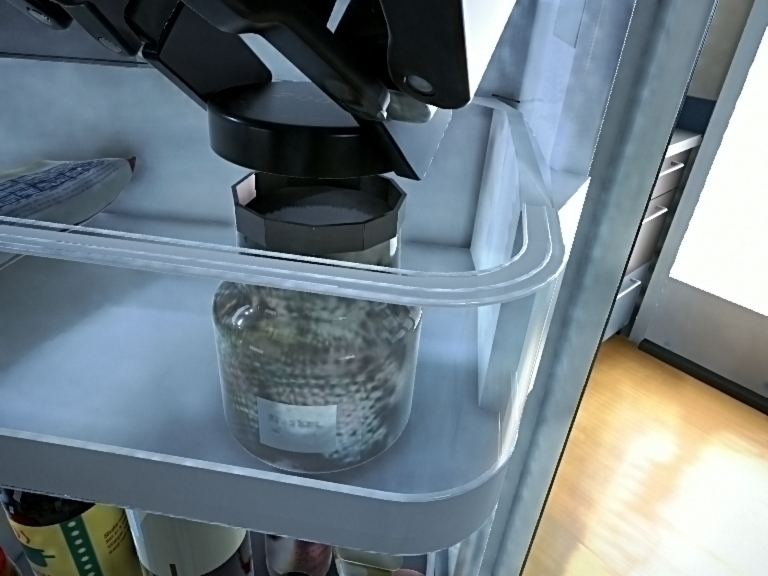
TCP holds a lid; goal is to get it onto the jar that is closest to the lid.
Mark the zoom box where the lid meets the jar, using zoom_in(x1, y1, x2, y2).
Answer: zoom_in(160, 0, 470, 310)
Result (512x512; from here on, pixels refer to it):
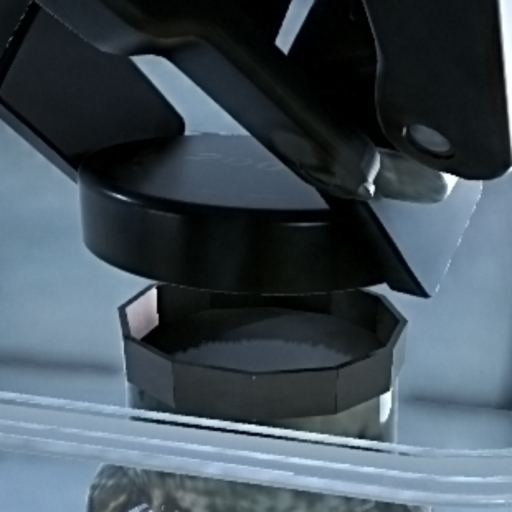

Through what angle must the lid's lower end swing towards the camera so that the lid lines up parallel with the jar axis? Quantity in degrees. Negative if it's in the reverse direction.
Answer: -1

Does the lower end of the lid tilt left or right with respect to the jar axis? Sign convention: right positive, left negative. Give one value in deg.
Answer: 0

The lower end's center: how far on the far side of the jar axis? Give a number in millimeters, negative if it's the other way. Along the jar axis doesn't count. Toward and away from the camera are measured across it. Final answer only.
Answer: -2
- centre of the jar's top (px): (264, 313)
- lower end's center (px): (261, 238)
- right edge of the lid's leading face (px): (429, 245)
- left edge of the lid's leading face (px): (84, 230)
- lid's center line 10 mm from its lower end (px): (261, 178)
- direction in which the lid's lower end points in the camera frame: [-0.07, 0.86, 0.51]
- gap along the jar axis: 14 mm
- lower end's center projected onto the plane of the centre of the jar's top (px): (260, 317)
